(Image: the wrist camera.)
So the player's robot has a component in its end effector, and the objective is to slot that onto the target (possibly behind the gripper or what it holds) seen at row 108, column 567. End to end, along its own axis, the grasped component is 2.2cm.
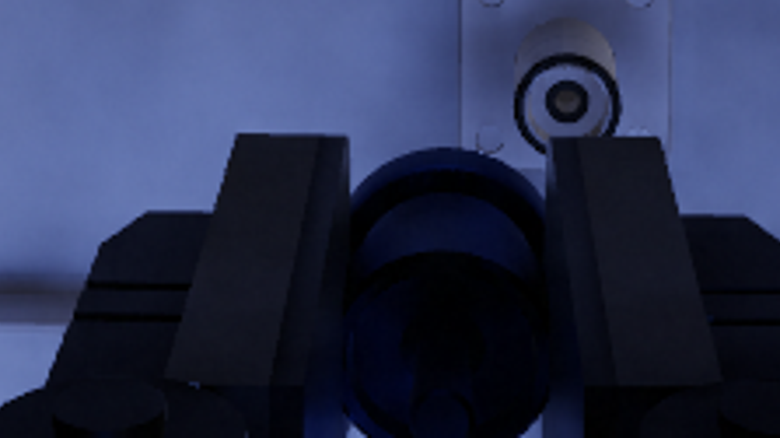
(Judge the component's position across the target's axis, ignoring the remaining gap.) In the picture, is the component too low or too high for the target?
It's too low in the picture.
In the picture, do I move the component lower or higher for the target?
Move it higher in the picture.
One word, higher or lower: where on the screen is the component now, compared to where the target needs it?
lower
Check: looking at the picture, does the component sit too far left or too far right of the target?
Too far left
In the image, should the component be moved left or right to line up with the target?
Right
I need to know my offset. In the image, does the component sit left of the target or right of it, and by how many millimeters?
Left of it, 8.3 mm
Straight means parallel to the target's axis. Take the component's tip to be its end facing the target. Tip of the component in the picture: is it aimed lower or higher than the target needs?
higher
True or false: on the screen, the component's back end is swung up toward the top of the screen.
False
